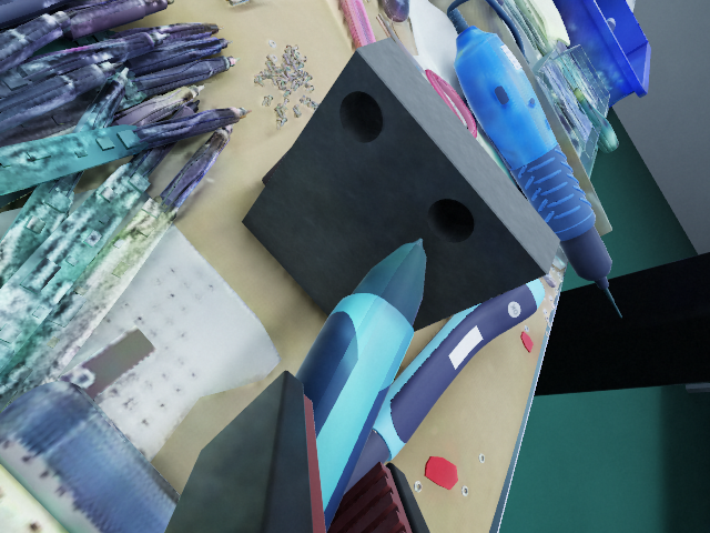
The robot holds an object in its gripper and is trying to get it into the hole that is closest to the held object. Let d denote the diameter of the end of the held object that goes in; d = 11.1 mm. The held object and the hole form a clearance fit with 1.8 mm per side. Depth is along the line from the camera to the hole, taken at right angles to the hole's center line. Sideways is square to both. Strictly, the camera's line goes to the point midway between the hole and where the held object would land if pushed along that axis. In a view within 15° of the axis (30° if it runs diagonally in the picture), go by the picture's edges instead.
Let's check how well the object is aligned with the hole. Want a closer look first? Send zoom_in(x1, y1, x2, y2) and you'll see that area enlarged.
zoom_in(320, 170, 510, 360)
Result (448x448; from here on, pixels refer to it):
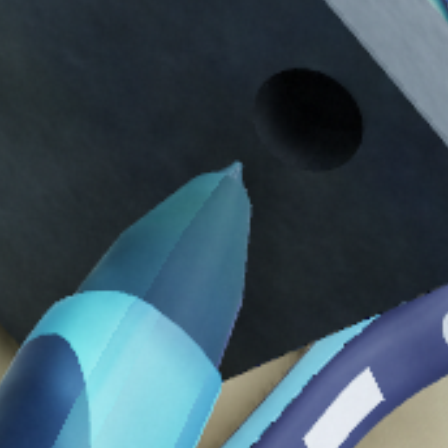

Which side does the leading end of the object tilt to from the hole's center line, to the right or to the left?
left

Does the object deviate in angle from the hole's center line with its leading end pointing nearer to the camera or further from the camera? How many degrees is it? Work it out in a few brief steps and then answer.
If it were straight, the object would be seen about 39° from end-on
It's seen about 47° from end-on
Its tail end leans 47 - 39 = 8° further from the camera, so its leading end points nearer to the camera
So: 8° nearer

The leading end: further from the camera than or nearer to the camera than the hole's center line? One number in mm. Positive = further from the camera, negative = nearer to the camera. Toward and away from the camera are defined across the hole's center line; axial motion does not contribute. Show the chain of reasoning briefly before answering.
Leading end at (238, 165), hole at (306, 121)
Gap along the axis ≈ 7.3 mm
Pushed straight in, it lands at (260, 138)
Its miss has a component of 40.7 px further from the camera
Scale that way ≈ 6.36 px/mm
Offset = 40.7 / 6.36 = 6.4 mm
So: +6.4

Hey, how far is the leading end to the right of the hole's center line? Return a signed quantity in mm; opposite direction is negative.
-3.3

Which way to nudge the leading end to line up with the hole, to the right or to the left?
right

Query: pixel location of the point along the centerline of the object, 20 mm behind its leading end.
(173, 275)

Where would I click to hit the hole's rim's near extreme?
(338, 82)

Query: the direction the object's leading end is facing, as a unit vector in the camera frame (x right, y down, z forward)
[0.47, -0.67, 0.57]

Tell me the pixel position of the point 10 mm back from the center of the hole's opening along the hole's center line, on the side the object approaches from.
(276, 160)

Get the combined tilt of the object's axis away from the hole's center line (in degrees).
10
